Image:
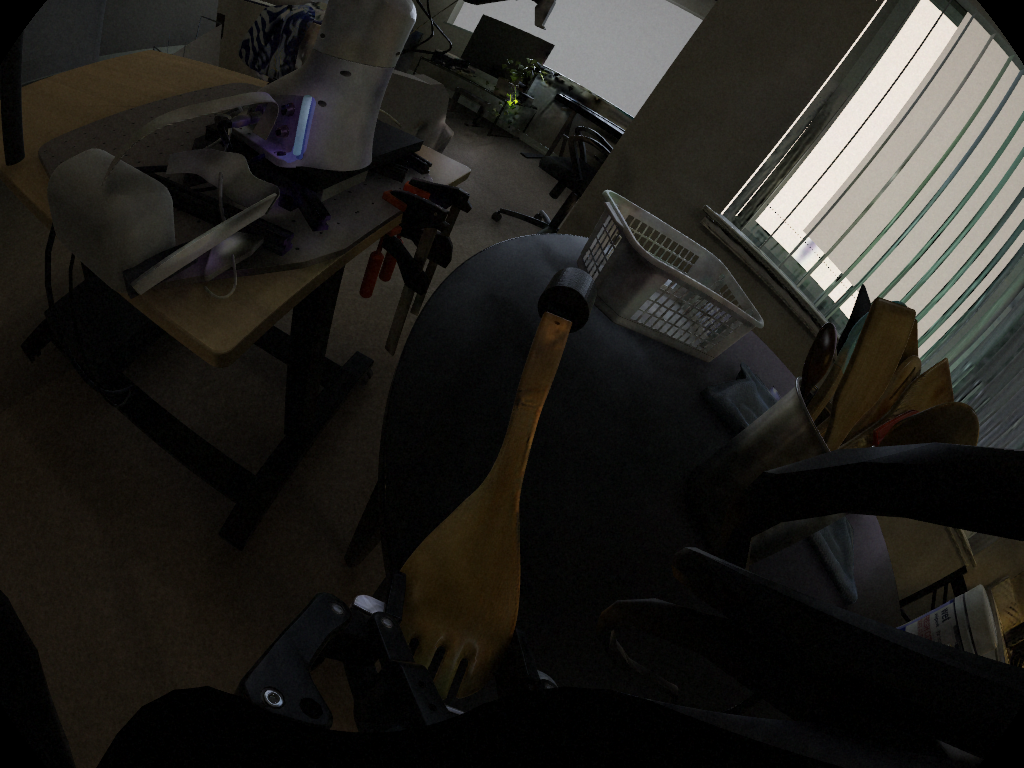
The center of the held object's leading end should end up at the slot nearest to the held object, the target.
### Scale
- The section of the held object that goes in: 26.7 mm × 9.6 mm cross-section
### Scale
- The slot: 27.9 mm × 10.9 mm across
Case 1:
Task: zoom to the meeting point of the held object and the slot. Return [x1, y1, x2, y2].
[490, 250, 610, 370]
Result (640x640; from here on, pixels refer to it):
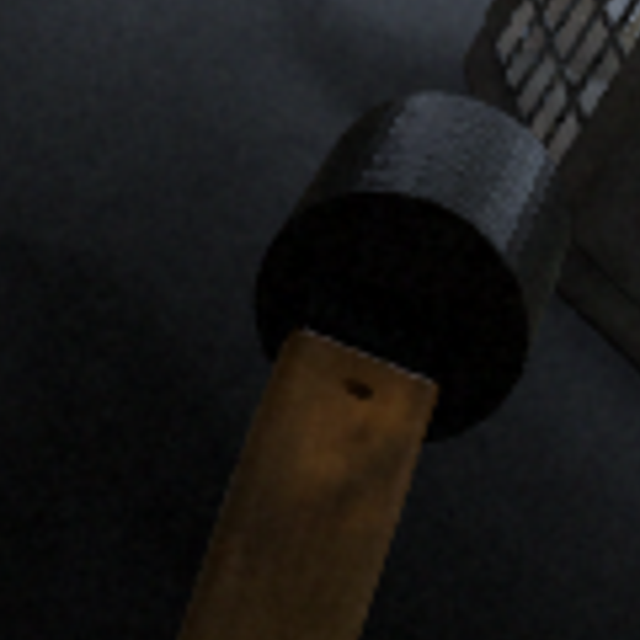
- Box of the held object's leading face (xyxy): [281, 325, 438, 412]
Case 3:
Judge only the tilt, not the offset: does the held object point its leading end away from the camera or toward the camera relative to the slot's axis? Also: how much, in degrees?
0°
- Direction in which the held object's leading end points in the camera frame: [0.25, -0.61, 0.75]
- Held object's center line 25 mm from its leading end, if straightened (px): (322, 442)
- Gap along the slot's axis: 0.0032 m
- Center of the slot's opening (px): (389, 322)
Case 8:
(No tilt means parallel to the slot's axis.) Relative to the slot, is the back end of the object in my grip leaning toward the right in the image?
Yes
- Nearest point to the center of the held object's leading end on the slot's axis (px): (384, 330)
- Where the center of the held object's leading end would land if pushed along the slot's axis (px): (363, 360)
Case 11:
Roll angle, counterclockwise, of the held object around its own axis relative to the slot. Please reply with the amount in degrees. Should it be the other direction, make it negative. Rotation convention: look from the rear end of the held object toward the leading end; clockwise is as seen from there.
-2
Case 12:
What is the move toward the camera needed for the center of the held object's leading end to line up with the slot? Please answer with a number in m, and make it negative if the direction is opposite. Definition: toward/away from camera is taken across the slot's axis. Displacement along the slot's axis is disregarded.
0.0088
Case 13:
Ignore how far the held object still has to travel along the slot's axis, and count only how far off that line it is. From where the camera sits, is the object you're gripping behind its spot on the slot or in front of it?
Behind
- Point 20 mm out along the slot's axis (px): (361, 377)
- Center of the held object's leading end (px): (359, 369)
